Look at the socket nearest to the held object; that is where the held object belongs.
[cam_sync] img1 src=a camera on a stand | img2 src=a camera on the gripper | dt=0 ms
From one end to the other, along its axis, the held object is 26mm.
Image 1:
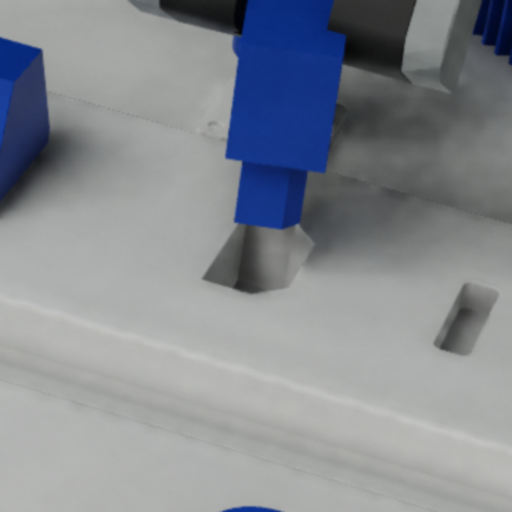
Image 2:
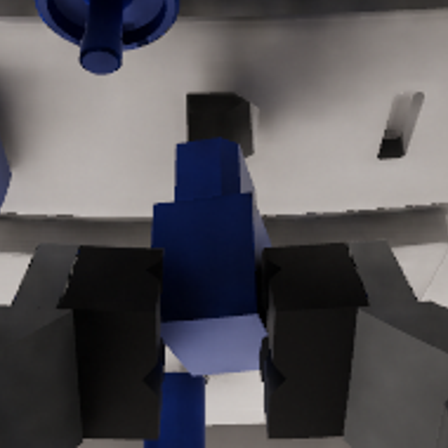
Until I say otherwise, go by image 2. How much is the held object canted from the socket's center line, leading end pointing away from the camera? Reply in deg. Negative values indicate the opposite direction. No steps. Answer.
-1.2
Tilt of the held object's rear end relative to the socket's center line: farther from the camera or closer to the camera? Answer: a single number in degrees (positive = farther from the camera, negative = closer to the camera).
1.2
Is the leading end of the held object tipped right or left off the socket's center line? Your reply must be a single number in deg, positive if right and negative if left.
0.7
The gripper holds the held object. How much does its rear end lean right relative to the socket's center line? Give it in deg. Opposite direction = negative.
-0.7
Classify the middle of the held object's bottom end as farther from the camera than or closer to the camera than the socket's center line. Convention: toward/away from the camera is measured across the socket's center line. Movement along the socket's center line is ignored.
closer
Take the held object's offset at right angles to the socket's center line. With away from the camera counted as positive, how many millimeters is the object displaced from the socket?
-1.5 mm
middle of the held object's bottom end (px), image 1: (271, 191)
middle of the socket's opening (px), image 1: (260, 252)
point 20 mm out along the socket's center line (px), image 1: (283, 114)
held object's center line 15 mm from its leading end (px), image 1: (286, 88)
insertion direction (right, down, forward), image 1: [-0.14, 0.80, 0.58]
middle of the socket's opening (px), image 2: (219, 132)
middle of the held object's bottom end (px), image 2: (218, 171)
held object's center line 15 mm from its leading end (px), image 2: (220, 268)
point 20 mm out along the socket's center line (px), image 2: (223, 252)
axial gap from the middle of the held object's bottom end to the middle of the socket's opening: 8.0 mm
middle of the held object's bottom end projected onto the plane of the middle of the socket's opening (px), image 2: (217, 126)
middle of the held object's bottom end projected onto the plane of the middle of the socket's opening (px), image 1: (262, 245)
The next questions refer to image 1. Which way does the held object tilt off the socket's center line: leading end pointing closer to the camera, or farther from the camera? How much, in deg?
1.1° farther
